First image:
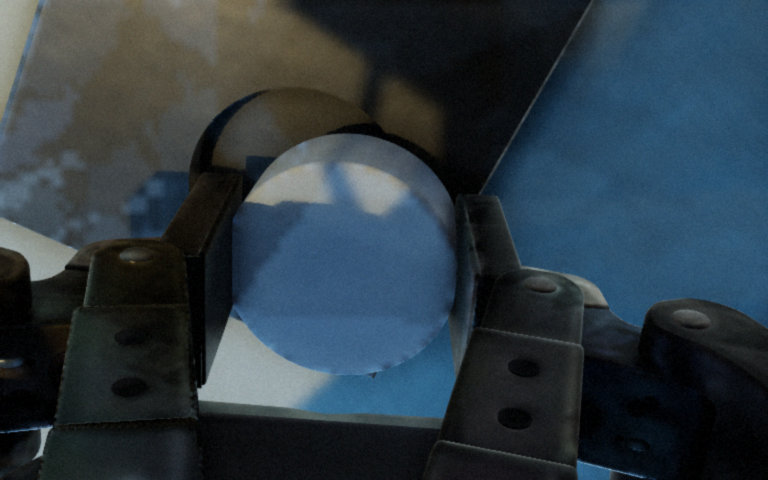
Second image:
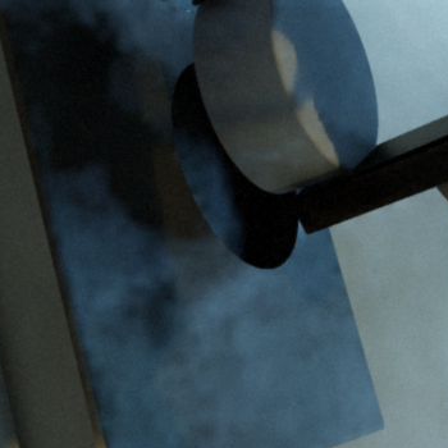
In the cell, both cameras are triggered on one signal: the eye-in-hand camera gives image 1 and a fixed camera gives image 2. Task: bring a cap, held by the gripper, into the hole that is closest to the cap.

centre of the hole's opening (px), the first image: (297, 193)
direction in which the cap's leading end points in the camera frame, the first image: [0.10, -0.39, 0.91]
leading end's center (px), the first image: (351, 238)
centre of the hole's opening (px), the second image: (239, 163)
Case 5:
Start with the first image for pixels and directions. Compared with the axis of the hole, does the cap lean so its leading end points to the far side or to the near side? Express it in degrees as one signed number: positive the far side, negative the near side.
1
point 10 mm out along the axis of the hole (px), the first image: (290, 215)
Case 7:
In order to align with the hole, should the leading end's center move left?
yes
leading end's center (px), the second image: (255, 90)
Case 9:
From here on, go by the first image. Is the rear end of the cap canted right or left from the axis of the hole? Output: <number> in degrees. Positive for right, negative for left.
-4
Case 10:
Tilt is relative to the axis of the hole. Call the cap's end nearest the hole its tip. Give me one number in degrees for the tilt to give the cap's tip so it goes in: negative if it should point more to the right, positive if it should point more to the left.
+4°
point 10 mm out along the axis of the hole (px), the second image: (285, 145)
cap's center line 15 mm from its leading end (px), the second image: (326, 65)
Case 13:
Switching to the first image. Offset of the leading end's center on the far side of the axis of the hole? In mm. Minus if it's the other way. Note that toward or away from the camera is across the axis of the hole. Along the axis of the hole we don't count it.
3.0
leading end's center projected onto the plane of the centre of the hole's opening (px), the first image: (353, 222)
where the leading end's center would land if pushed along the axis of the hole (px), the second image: (225, 103)
